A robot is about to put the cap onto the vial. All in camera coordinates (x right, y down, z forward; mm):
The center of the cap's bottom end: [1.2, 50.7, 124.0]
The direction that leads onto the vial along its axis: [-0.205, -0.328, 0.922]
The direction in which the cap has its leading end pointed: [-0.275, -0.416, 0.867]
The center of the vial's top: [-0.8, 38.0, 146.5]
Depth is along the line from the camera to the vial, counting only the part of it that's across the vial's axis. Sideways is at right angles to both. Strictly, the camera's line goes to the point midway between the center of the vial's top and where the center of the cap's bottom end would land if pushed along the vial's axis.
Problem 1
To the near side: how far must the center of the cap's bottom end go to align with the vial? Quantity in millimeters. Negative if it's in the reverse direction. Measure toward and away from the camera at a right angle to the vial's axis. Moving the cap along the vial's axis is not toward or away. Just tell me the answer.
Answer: 3
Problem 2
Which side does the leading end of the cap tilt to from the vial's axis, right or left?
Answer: left
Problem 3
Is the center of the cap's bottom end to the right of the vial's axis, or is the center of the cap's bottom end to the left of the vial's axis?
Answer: left
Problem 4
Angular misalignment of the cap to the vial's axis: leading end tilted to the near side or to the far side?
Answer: near side
